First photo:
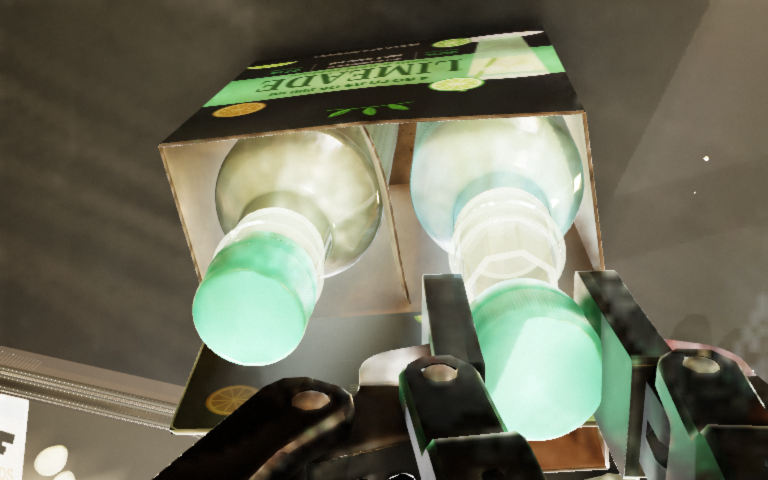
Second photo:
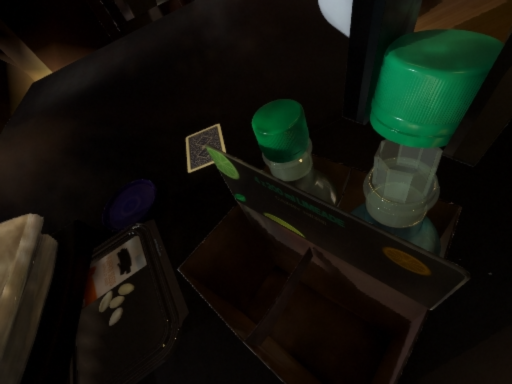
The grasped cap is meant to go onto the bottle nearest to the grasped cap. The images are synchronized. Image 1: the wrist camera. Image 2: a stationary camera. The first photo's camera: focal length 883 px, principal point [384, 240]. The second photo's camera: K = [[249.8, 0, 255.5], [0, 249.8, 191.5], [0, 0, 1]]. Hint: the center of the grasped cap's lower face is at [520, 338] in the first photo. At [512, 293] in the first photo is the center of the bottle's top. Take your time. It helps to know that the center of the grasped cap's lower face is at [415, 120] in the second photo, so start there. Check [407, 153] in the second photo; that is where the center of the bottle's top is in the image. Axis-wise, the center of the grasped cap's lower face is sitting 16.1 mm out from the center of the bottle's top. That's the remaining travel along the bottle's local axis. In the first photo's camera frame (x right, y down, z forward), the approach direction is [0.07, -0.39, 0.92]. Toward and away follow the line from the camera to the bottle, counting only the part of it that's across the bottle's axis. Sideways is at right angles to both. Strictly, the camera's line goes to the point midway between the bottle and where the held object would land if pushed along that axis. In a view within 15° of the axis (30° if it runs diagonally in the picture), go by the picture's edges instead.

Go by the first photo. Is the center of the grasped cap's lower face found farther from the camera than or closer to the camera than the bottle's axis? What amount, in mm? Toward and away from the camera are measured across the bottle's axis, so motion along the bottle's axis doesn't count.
2 mm farther
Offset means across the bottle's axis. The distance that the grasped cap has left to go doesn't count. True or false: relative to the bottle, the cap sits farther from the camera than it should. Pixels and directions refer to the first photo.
True
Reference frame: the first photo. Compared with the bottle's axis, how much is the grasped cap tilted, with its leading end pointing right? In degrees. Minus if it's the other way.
-6
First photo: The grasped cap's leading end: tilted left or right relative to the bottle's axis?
Left
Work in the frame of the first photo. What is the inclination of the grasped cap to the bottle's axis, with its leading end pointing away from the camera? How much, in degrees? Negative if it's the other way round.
9
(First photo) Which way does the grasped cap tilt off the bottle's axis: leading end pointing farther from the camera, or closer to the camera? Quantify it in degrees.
9° farther
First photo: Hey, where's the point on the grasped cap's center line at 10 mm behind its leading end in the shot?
[529, 357]
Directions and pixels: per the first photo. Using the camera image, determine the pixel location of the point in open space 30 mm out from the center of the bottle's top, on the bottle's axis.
[523, 368]
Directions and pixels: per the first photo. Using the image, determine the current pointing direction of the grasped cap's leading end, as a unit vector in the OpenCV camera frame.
[-0.01, -0.23, 0.97]
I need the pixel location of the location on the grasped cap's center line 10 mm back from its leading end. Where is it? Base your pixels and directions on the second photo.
[428, 87]
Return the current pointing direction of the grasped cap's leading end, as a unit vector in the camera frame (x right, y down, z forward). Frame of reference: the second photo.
[0.14, 0.64, 0.76]
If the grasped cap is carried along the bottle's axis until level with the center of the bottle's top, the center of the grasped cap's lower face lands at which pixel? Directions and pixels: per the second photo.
[406, 157]
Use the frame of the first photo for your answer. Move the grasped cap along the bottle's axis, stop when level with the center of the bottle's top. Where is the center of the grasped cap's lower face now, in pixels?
[515, 301]
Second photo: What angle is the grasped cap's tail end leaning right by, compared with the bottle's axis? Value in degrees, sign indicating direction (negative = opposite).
7
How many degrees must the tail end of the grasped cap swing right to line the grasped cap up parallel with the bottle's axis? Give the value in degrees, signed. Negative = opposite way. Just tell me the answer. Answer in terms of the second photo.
-7
